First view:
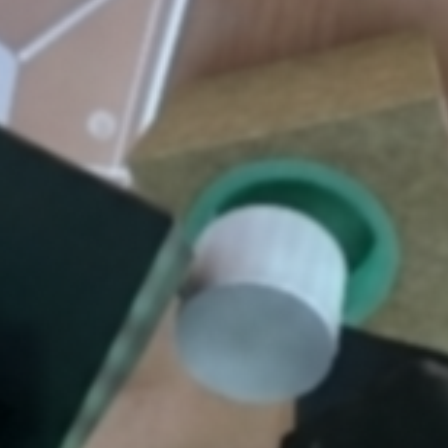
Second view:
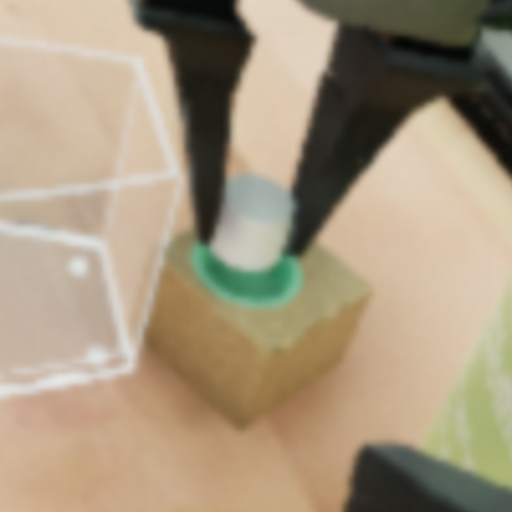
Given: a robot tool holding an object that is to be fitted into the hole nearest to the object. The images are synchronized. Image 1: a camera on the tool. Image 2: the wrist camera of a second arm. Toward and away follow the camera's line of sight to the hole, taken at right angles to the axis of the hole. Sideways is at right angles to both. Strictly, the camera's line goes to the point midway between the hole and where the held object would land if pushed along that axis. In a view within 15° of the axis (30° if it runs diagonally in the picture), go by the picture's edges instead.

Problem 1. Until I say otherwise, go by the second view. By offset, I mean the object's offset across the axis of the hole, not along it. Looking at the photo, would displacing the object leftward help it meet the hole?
No

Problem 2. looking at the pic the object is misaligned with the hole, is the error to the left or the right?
to the left

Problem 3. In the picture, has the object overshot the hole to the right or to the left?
It has overshot to the left.
